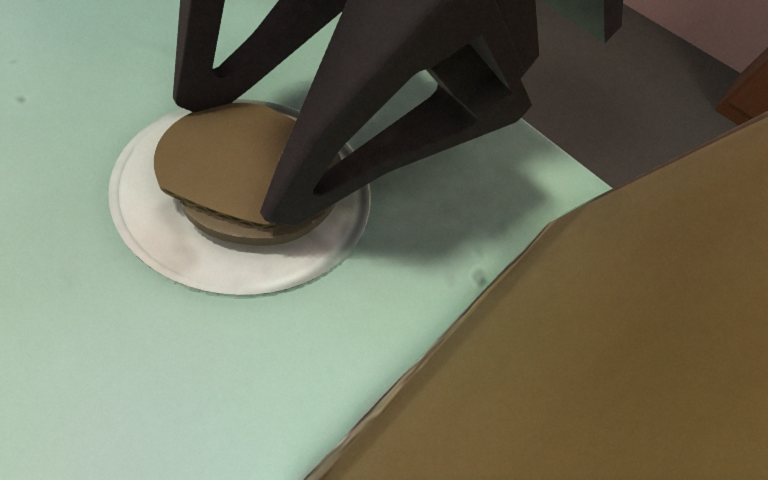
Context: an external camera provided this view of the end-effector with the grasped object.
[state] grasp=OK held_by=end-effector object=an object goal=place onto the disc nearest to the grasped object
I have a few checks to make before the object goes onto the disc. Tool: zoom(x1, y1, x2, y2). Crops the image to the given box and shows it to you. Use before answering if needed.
zoom(20, 0, 360, 340)
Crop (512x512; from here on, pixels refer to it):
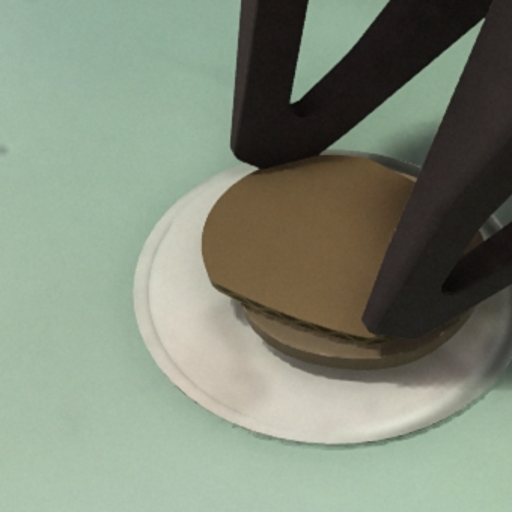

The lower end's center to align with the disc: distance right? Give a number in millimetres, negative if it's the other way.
5

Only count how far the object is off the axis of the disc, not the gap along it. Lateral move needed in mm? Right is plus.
5 mm
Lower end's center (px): (340, 247)
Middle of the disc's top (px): (362, 251)
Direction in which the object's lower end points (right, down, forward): [-0.22, 0.54, 0.81]
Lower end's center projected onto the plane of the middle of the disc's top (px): (340, 252)
